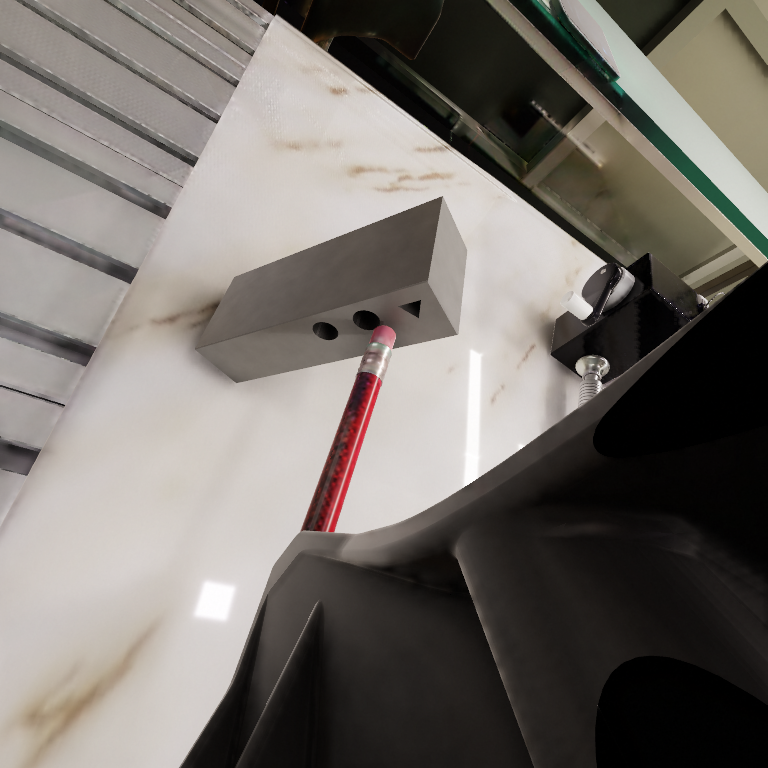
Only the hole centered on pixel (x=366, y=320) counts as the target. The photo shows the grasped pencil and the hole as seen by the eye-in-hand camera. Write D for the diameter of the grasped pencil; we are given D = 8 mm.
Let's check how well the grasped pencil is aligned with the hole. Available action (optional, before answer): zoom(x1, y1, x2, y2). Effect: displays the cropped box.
zoom(320, 270, 460, 410)
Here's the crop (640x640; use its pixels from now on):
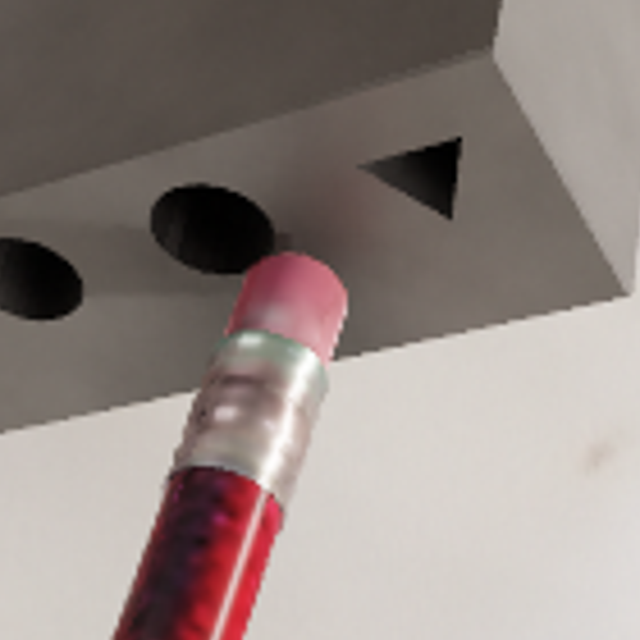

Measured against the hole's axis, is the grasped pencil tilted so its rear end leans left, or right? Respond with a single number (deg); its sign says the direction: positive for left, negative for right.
4

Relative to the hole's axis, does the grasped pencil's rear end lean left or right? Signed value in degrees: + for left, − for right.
4

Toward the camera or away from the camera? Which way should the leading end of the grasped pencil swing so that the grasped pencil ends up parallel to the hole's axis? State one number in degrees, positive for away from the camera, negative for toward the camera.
0
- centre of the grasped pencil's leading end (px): (299, 283)
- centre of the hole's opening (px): (212, 230)
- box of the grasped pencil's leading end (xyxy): [248, 245, 351, 319]
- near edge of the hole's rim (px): (222, 187)
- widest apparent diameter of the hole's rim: 130 px
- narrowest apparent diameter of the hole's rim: 87 px
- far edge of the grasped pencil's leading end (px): (289, 316)
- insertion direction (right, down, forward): [0.18, -0.81, 0.56]
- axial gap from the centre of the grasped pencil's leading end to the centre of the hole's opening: 2.3 mm
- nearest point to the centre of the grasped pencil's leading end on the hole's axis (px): (205, 255)
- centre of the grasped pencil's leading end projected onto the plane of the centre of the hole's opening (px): (305, 258)
